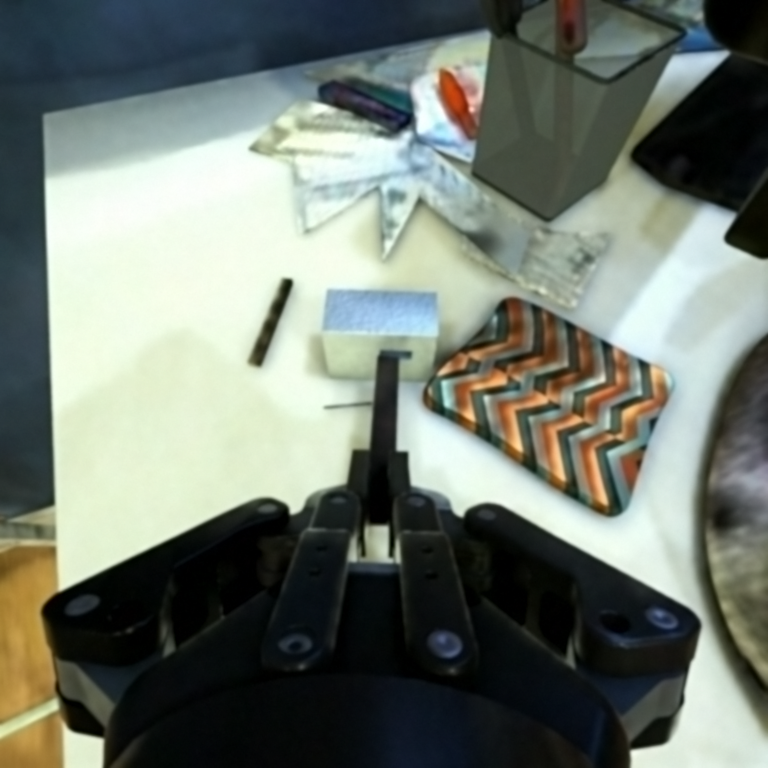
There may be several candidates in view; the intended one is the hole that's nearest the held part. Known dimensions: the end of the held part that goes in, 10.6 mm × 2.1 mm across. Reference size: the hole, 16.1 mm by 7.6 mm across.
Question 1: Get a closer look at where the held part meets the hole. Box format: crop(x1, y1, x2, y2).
crop(320, 310, 430, 420)
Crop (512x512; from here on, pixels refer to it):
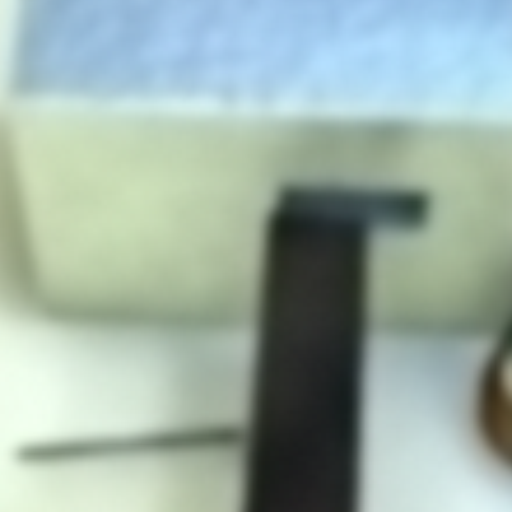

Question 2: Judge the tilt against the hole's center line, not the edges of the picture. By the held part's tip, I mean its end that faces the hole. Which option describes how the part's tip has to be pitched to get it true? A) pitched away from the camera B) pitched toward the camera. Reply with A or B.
B

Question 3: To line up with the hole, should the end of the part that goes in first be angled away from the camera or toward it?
toward

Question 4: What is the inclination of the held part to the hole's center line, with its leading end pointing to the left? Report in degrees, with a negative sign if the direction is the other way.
0.0

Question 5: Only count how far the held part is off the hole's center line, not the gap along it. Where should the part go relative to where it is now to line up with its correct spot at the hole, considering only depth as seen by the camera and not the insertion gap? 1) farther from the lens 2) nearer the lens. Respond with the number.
1

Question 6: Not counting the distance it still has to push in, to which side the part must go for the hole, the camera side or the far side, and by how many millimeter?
To the far side, 5 mm.

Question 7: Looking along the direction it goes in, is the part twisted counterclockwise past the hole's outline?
No.

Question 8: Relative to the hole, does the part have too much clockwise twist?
Yes.

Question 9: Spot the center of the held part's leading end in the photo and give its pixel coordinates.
(317, 220)

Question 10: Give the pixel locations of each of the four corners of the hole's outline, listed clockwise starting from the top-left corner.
(275, 185), (431, 191), (427, 232), (276, 226)

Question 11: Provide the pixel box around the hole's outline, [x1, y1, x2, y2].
[275, 185, 431, 232]

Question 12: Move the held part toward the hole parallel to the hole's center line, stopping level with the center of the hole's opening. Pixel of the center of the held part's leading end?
(318, 180)
